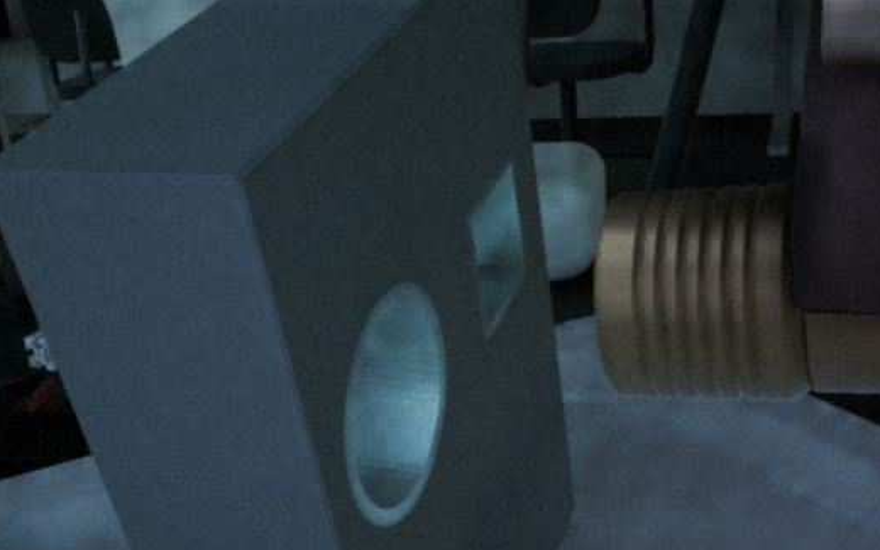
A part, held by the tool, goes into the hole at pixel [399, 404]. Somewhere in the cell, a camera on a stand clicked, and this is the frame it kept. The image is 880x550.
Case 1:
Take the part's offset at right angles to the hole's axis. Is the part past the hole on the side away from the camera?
No
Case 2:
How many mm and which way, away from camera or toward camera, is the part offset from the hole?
3.5 mm toward the camera.
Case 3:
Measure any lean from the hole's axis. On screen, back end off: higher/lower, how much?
Higher, 5°
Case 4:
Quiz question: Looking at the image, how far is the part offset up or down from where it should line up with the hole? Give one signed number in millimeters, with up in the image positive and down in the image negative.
+18.2 mm
